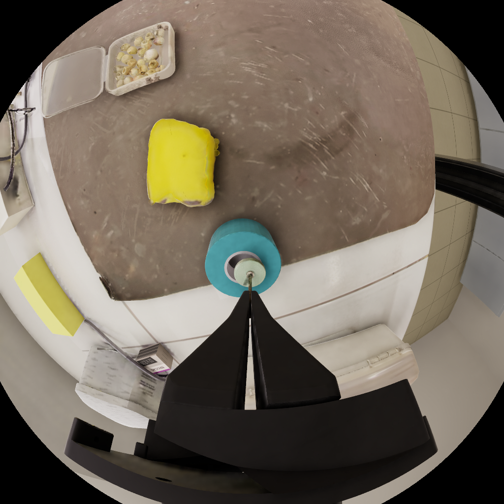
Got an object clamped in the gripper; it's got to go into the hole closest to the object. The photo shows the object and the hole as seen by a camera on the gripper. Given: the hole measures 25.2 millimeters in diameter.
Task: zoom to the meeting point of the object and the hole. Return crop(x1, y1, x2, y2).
crop(180, 210, 280, 310)
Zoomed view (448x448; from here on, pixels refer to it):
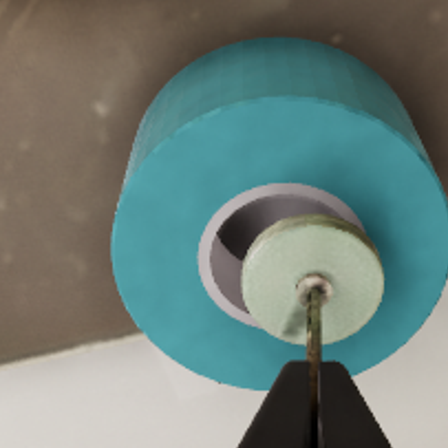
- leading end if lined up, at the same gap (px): (285, 277)
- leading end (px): (311, 273)
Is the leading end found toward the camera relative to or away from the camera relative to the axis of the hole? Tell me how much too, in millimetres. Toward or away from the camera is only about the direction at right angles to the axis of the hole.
0.2 mm toward
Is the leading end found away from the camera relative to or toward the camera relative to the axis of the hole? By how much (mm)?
0.2 mm toward
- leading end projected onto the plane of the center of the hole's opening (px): (309, 256)
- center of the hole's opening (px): (284, 260)
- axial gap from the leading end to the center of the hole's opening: 5.4 mm
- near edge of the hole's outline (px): (275, 194)
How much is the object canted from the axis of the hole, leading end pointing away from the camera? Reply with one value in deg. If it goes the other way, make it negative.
2
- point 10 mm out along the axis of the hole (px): (287, 292)
